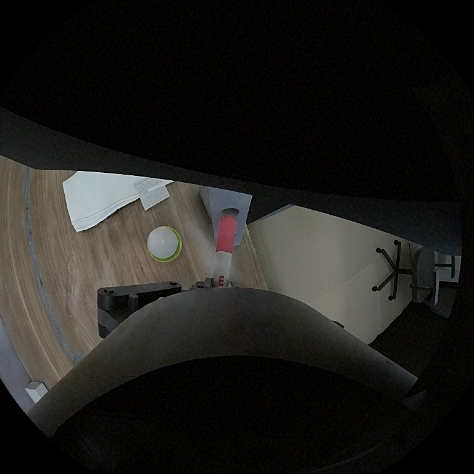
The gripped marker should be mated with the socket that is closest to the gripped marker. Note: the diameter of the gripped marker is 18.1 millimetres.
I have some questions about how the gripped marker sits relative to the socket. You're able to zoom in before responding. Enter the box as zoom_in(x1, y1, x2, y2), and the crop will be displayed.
zoom_in(160, 200, 270, 310)
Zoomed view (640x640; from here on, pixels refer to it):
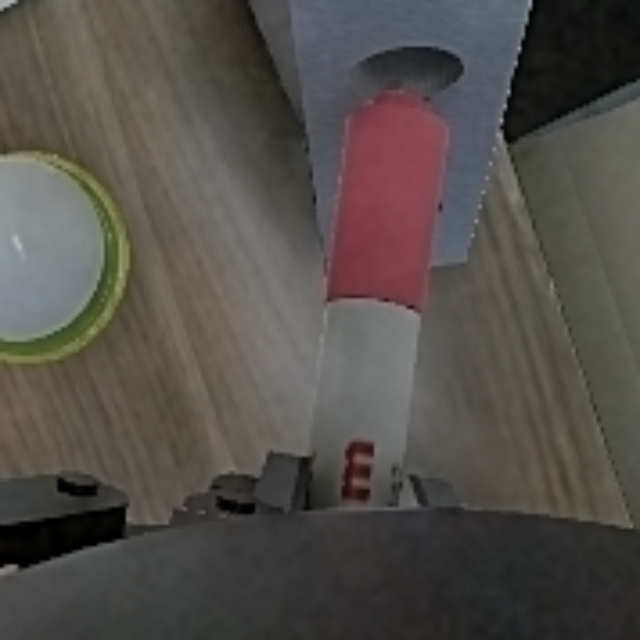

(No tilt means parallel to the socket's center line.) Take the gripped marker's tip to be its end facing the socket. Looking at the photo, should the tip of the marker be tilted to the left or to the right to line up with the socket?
To the left.

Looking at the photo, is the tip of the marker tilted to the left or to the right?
To the right.

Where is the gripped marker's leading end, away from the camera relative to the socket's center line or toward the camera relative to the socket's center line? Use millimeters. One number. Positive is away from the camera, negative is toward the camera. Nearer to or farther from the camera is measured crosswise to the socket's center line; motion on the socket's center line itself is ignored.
+4
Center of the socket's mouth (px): [405, 75]
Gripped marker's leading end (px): [401, 102]
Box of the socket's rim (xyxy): [346, 46, 463, 101]
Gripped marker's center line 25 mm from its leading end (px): [383, 234]
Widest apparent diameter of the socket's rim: 118 px
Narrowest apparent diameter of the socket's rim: 53 px
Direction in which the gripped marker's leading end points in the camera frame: [0.11, -0.93, 0.34]
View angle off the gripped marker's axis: 64°
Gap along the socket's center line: 3 mm
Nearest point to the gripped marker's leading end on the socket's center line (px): [407, 90]
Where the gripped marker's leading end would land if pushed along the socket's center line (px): [399, 86]
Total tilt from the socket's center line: 14°
